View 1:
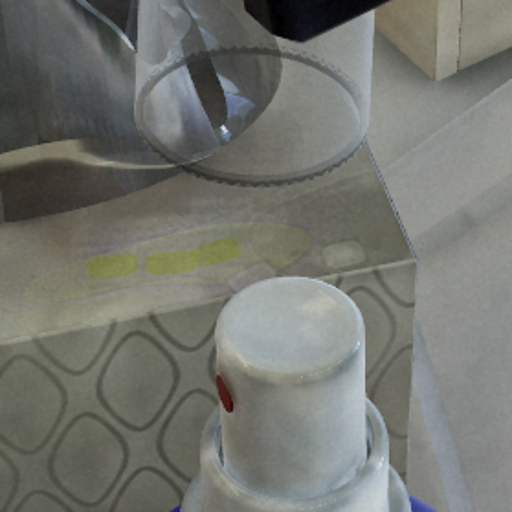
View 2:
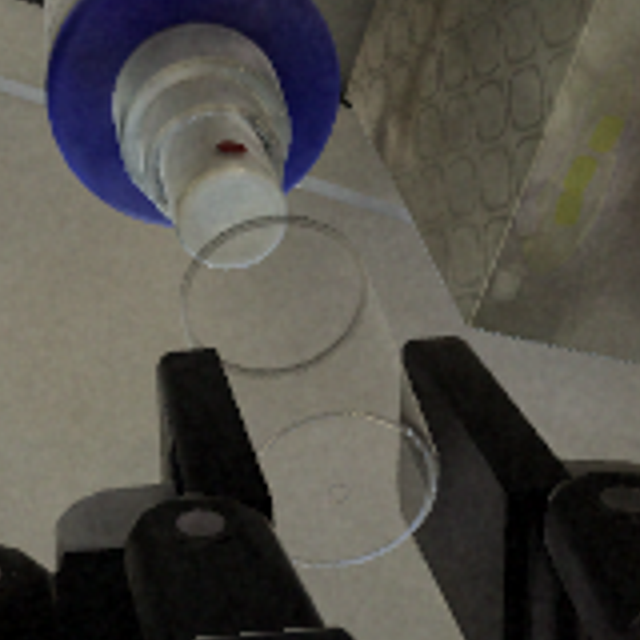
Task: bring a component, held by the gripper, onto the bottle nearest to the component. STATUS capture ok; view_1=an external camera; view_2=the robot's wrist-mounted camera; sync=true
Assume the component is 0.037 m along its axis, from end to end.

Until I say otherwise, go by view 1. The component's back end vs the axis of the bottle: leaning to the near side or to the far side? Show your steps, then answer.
Leading end at [252, 115]
10 mm back along its center line: [256, 31]
If it were straight, that would be at [248, 36]
The difference has a component of 5.3 px to the far side
At about 6.6 px/mm, that's 5.3 / 6.6 = 0.8 mm
Its back end leans asin(0.8 / 10) = 5° that way, so its leading end points to the near side
Answer: far side
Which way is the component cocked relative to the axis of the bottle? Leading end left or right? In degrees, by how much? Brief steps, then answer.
Leading end at [252, 115]
10 mm back along its center line: [256, 31]
If it were straight, that would be at [248, 36]
The difference has a component of 7.5 px right
At about 10.46 px/mm, that's 7.5 / 10.46 = 0.7 mm
Its back end leans asin(0.7 / 10) = 4° that way, so its leading end points left
Answer: left, 4°
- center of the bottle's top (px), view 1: [289, 324]
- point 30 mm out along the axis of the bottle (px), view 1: [282, 112]
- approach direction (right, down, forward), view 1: [-0.04, 0.70, 0.72]
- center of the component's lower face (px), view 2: [273, 297]
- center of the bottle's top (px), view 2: [231, 219]
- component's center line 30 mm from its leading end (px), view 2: [324, 451]
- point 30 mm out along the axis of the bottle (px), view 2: [260, 318]
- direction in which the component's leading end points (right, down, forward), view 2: [-0.04, -0.48, 0.88]
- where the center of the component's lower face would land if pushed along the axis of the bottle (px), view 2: [243, 202]
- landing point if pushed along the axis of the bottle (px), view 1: [262, 324]
